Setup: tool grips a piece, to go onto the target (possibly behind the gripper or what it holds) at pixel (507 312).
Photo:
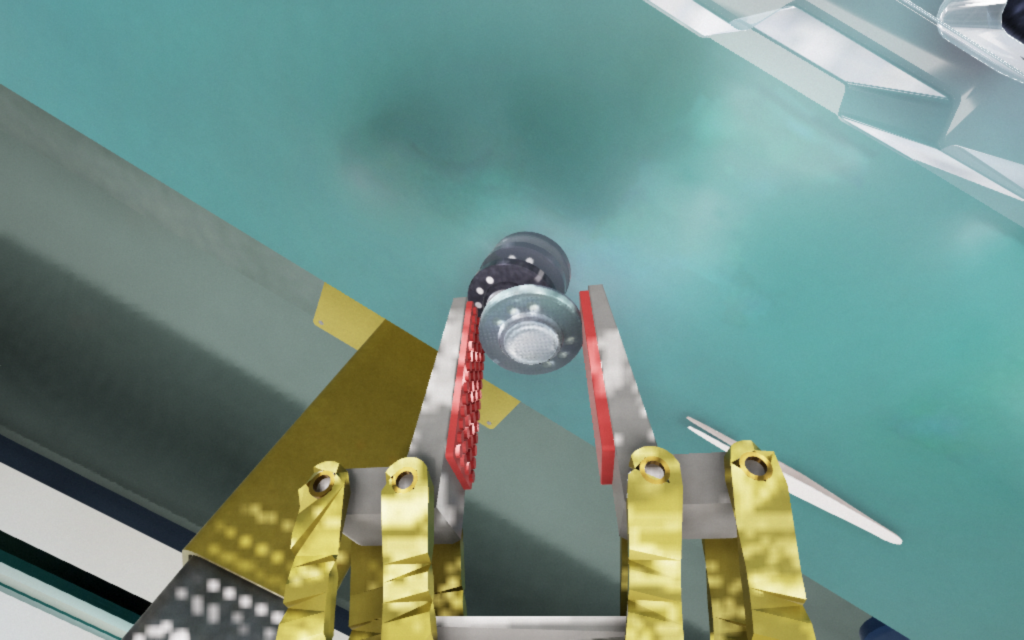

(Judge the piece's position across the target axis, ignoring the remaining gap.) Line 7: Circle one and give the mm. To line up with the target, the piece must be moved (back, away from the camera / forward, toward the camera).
Back, away from the camera, 6 mm

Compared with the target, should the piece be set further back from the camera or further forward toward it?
Further back

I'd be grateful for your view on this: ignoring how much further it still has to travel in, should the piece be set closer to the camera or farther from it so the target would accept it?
farther

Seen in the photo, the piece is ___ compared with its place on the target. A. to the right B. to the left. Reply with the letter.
A

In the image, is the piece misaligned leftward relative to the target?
No

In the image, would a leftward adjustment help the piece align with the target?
Yes

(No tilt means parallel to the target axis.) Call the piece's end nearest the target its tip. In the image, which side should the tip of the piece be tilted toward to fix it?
Right
